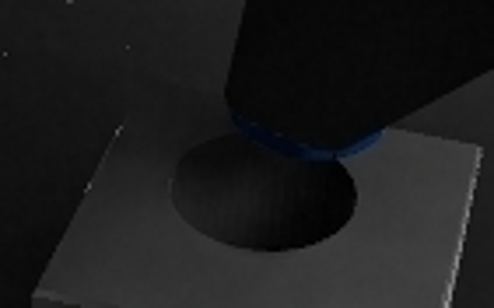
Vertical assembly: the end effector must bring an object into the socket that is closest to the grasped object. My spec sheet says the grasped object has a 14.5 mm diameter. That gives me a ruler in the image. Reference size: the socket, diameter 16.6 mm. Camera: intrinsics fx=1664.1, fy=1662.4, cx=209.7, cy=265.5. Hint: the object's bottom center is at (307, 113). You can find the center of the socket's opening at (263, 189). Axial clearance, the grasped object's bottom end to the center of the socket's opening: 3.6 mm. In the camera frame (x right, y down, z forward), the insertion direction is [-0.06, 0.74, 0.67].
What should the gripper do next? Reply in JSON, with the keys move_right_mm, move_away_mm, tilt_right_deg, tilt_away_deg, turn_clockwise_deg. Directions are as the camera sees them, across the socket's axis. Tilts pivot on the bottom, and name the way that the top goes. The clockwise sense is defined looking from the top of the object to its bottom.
{"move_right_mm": -3.2, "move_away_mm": -7.0, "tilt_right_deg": -1, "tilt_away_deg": 0, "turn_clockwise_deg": 0}
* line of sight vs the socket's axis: 51°
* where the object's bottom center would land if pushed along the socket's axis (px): (304, 145)
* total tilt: 1°
